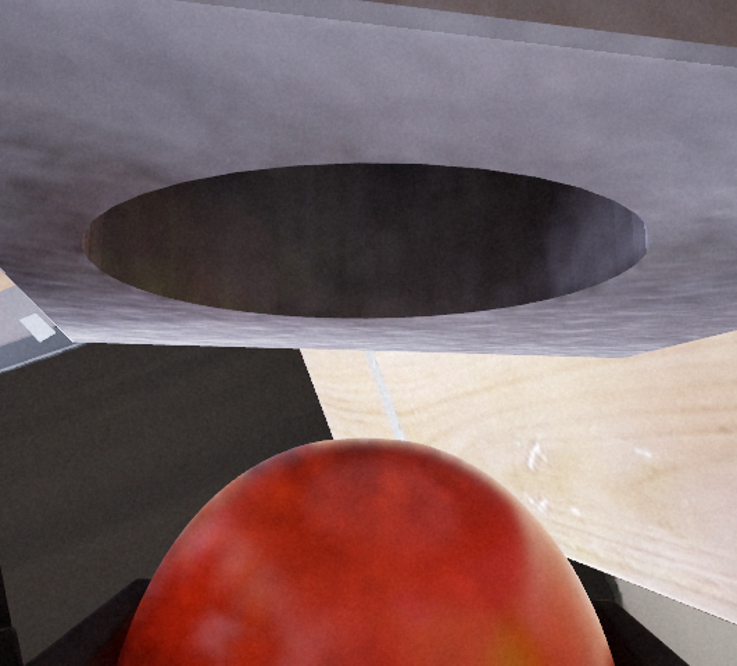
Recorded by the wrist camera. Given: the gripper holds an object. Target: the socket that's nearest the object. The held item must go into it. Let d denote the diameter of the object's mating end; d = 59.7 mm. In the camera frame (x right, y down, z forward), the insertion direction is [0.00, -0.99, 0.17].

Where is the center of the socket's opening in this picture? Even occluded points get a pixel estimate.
(364, 267)
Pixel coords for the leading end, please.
(364, 437)
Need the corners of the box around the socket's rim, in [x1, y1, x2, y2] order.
[81, 163, 648, 318]
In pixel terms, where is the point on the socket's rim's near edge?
(364, 162)
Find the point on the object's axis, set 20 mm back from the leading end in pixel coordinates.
(365, 603)
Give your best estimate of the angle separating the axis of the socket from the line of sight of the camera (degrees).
75 degrees
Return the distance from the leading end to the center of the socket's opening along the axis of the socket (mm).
19.7 mm
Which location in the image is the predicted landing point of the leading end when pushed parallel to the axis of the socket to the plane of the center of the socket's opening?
(364, 285)
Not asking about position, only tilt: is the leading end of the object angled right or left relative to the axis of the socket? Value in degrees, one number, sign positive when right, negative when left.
0
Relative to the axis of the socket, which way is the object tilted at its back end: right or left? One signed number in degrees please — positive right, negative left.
0
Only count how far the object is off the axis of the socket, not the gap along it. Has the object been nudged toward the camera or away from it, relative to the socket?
Away from it
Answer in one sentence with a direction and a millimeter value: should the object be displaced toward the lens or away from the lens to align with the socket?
It should be displaced 8.8 mm toward the lens.
